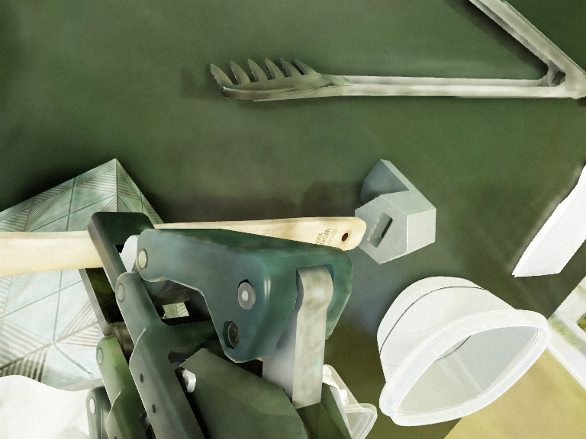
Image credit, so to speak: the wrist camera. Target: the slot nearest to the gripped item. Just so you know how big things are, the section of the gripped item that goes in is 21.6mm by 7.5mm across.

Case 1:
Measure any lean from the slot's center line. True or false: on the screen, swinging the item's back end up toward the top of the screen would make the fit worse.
True
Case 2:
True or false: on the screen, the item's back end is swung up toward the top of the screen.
True
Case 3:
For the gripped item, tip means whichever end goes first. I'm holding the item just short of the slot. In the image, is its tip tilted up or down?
Down
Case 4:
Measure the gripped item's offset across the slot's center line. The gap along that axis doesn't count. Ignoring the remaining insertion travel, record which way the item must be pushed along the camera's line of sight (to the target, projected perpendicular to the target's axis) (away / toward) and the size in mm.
Toward, 13.4 mm
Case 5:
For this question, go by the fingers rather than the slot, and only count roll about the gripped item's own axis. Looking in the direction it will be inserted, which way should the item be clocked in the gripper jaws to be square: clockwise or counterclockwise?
Clockwise
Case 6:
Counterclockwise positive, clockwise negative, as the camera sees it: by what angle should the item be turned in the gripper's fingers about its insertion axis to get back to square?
-8.5°
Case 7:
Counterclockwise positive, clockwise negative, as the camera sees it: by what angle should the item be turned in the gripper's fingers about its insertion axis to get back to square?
-8.5°
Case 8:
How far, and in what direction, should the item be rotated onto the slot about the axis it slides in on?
7.5 degrees clockwise
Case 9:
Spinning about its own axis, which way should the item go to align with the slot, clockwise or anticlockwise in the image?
It should go clockwise.
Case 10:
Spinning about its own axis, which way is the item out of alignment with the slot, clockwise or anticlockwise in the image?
It's out anticlockwise.
